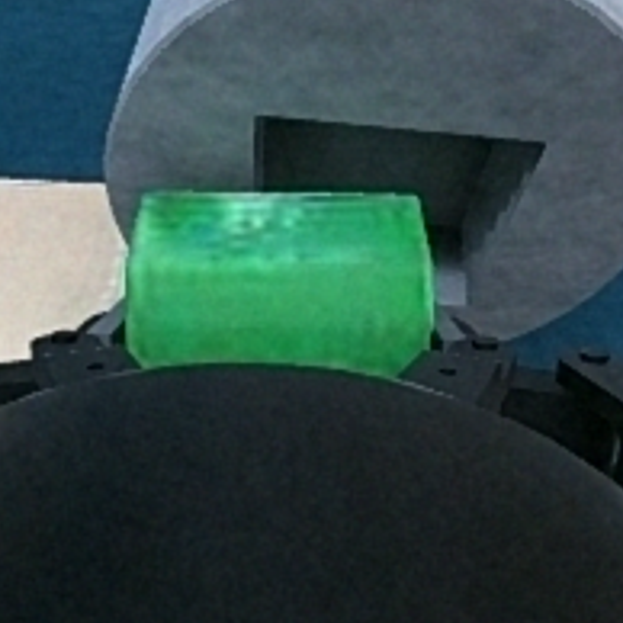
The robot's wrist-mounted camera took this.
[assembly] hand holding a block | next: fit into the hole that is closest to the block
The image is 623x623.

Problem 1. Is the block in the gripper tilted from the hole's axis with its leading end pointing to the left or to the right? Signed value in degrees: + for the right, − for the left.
-4

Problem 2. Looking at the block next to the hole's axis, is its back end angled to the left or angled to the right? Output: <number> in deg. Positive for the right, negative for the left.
4

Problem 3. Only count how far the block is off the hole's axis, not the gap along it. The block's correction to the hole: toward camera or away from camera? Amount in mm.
Toward camera, 14 mm.

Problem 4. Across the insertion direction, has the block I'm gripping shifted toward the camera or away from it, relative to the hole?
It has shifted away from the camera.

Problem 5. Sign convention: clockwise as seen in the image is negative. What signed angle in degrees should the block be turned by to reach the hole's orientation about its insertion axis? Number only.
-3

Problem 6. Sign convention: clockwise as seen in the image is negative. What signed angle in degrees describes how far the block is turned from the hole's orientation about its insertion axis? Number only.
3

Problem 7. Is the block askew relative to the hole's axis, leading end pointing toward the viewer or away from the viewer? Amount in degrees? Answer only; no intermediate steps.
away, 9°

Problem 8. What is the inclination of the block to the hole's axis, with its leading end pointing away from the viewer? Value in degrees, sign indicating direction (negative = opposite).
9
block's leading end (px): [281, 287]
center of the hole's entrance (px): [378, 225]
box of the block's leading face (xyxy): [142, 189, 418, 363]
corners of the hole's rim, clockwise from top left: [254, 114], [547, 142], [469, 306], [252, 288]
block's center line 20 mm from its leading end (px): [280, 345]
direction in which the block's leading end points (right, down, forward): [-0.02, -0.72, 0.70]
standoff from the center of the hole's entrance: 10 mm
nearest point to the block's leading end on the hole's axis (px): [379, 257]
